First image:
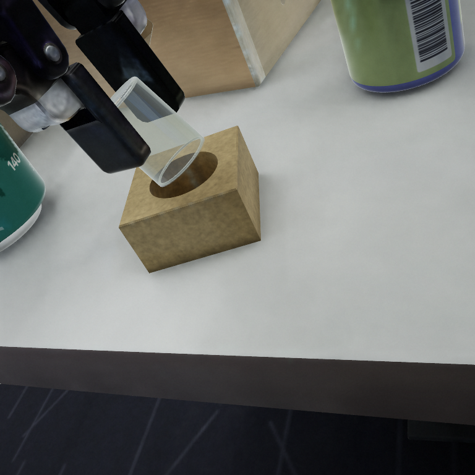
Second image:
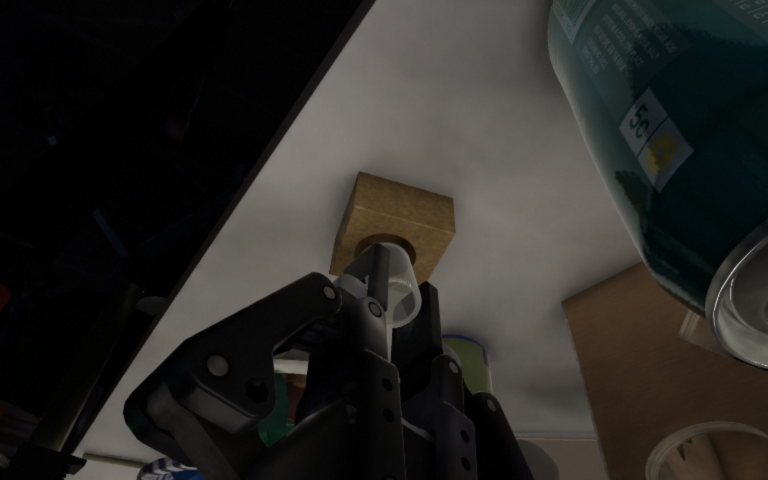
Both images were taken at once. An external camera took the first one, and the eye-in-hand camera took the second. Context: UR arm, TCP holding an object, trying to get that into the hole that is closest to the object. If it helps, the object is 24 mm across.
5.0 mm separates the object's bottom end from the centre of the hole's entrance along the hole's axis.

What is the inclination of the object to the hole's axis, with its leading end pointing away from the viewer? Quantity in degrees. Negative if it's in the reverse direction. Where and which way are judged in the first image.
-10
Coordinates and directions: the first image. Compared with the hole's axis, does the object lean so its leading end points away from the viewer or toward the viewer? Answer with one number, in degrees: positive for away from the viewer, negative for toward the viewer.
-10
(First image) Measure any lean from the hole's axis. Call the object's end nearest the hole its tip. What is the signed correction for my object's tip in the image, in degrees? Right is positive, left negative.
-20°
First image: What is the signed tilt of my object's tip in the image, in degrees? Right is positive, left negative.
20°
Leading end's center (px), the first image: [181, 161]
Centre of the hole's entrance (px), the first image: [183, 174]
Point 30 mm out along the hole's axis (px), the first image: [145, 104]
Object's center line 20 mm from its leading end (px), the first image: [139, 124]
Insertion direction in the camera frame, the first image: [0.36, 0.72, 0.59]
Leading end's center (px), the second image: [383, 266]
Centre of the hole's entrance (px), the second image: [385, 255]
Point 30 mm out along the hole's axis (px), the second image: [381, 309]
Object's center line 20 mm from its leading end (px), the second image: [389, 288]
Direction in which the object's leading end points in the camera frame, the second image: [-0.11, -0.41, 0.91]
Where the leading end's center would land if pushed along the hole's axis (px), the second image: [384, 258]
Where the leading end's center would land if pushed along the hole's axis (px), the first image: [187, 172]
